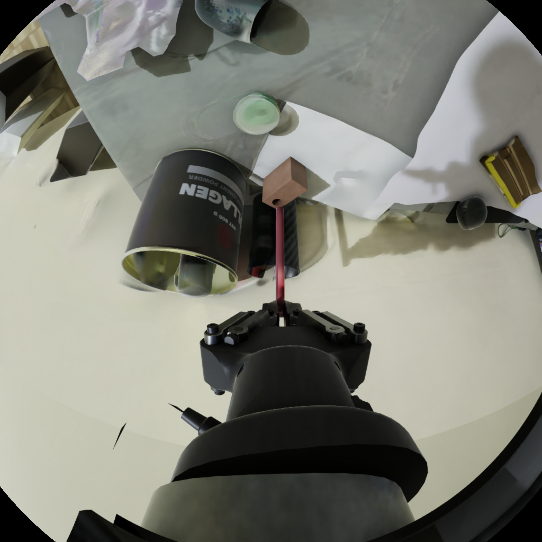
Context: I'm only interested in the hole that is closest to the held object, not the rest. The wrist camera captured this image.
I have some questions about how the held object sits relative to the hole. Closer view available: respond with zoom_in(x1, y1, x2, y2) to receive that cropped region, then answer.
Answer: zoom_in(220, 160, 320, 260)
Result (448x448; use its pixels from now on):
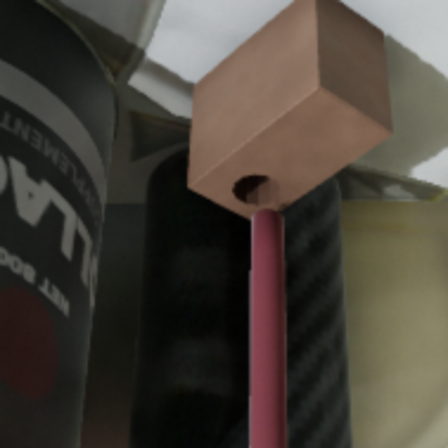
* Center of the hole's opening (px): (256, 190)
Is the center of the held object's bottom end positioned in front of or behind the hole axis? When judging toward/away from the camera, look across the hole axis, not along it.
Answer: Behind
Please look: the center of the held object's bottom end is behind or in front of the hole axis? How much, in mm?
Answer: 3.0 mm behind
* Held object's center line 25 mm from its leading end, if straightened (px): (266, 293)
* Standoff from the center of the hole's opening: 6.7 mm
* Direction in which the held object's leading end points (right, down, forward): [0.01, -0.91, 0.41]
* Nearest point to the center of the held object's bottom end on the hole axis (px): (256, 209)
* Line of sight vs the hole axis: 50.4°
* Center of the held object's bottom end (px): (267, 216)
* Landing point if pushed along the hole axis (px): (267, 197)
